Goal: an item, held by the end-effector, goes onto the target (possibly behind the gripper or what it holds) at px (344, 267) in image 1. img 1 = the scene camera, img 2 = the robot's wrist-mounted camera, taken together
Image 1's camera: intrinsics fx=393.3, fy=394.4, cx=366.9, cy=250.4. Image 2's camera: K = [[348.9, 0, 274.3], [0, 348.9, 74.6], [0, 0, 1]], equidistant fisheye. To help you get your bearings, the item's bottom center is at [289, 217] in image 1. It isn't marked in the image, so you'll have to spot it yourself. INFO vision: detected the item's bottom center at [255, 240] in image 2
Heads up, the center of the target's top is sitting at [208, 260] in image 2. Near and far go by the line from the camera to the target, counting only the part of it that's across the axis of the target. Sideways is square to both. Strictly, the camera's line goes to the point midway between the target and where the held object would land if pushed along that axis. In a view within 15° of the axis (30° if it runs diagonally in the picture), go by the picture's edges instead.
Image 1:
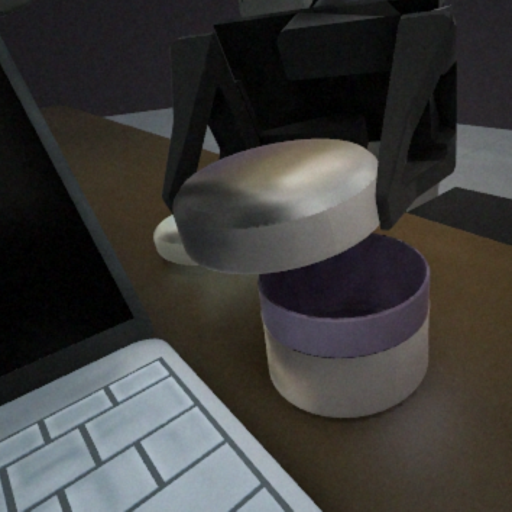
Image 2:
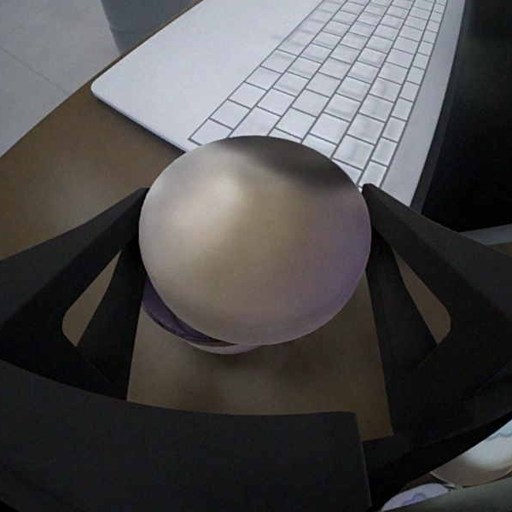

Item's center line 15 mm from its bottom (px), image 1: [278, 178]
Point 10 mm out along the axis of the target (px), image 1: [343, 243]
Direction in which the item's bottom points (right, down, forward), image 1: [0.12, 0.83, 0.54]
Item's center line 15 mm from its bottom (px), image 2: [254, 216]
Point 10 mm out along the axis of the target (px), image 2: [202, 251]
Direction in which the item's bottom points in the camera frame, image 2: [-0.04, 0.82, 0.57]
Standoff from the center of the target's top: 19 mm
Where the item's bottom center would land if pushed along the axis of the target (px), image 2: [259, 259]
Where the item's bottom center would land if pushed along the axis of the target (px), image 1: [294, 264]
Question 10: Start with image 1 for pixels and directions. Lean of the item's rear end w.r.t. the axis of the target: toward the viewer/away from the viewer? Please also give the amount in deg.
Toward, 4°
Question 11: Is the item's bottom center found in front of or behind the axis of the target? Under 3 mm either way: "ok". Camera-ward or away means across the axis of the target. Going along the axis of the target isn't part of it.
Behind
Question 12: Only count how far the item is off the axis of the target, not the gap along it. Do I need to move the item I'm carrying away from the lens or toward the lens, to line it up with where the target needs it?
I need to move it toward the lens.
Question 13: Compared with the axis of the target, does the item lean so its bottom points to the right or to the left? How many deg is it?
Right, 7°
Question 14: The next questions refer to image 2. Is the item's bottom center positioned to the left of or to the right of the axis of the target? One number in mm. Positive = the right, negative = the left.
18
